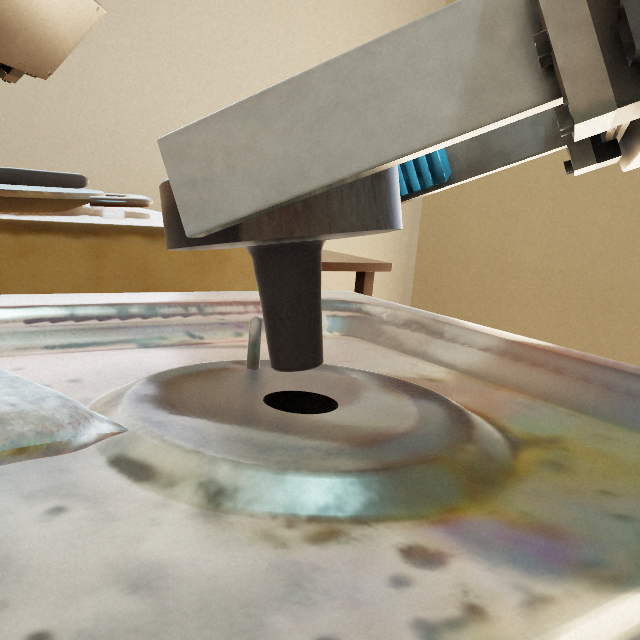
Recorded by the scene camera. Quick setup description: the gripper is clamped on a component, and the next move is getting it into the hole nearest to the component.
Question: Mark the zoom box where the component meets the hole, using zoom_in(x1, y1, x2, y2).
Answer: zoom_in(140, 180, 440, 480)
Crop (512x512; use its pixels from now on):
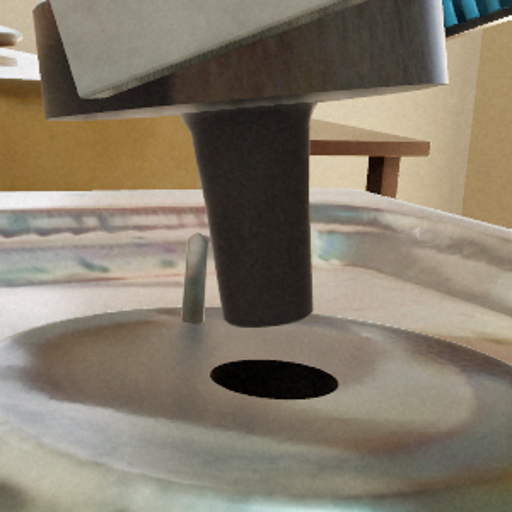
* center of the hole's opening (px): (274, 378)
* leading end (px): (268, 319)
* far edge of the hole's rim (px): (275, 360)
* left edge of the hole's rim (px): (209, 373)
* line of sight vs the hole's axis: 72.5°
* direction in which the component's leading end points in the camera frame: [0.09, 0.99, 0.11]
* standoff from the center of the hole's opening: 10.3 mm
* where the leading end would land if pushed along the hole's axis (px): (263, 380)
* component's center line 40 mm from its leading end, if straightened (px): (290, 71)

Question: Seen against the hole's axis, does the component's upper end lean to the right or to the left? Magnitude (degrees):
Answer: left, 10.2°

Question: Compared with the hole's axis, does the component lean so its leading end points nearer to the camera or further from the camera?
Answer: nearer

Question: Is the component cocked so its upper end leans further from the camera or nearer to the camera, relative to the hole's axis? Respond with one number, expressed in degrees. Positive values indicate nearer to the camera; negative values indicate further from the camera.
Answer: -4.6

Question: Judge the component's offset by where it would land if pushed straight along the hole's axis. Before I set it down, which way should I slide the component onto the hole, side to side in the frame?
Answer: Right

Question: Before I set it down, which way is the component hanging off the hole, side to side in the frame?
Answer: Left

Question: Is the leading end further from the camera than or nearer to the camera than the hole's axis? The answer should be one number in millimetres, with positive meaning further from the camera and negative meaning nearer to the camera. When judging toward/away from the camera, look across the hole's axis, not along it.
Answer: -1.4

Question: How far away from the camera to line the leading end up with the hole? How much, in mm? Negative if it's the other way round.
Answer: +1.4
